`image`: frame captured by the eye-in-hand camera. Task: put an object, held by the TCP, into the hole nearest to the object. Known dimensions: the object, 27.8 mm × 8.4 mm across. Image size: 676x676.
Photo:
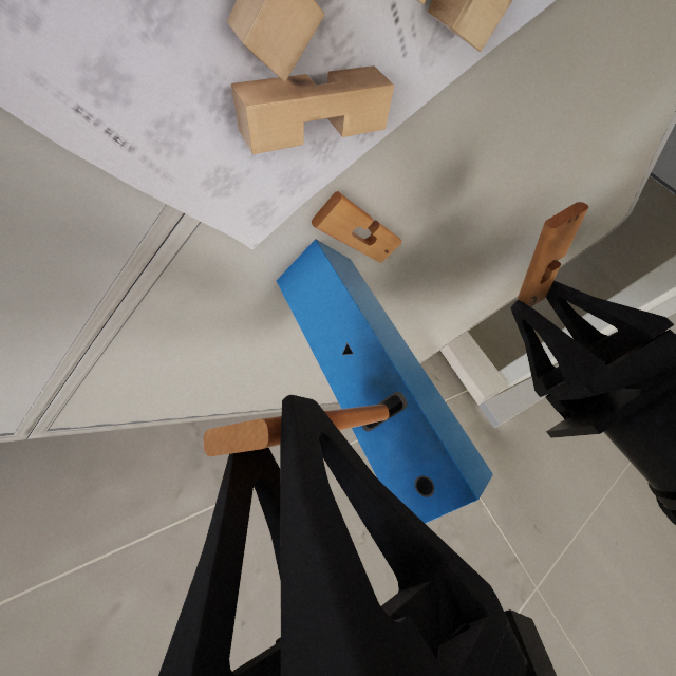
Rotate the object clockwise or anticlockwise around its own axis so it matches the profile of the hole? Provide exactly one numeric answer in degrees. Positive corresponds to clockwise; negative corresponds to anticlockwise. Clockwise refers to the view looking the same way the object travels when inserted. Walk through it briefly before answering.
Across its leading end, its midline runs from x=363, y=407 to x=366, y=423
Matched to the hole, that would run from x=361, y=408 to x=369, y=422
So it's rolled about 20° clockwise
Answer: -20
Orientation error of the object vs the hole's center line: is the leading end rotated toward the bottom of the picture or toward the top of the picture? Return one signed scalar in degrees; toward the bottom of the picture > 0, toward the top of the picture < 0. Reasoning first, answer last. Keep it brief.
Leading end at x=365, y=415
50 mm back along its center line: x=313, y=424
If it were straight, that would be at x=307, y=427
The difference has a component of 1.6 px toward the top of the picture
At about 2.48 px/mm, that's 1.6 / 2.48 = 0.6 mm
Its tail end leans asin(0.6 / 50) = 1° that way, so its leading end points toward the bottom of the picture
Answer: 1
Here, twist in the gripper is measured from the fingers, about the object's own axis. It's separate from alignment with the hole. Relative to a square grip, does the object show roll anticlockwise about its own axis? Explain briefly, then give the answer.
Across its leading end, its midline runs from x=363, y=407 to x=366, y=423
Square in the fingers, that would run from x=361, y=408 to x=368, y=422
So it's rolled about 19° clockwise
Answer: No
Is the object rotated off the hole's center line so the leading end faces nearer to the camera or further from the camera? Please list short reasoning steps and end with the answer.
If it were straight, the object would be seen about 29° from end-on
It's seen about 26° from end-on
Its tail end leans 29 - 26 = 3° nearer to the camera, so its leading end points further from the camera
Answer: Further
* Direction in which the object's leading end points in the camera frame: [0.50, 0.13, 0.85]
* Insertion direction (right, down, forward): [0.55, 0.10, 0.83]
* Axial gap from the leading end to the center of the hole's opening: 21.7 mm
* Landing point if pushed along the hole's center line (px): x=382, y=411
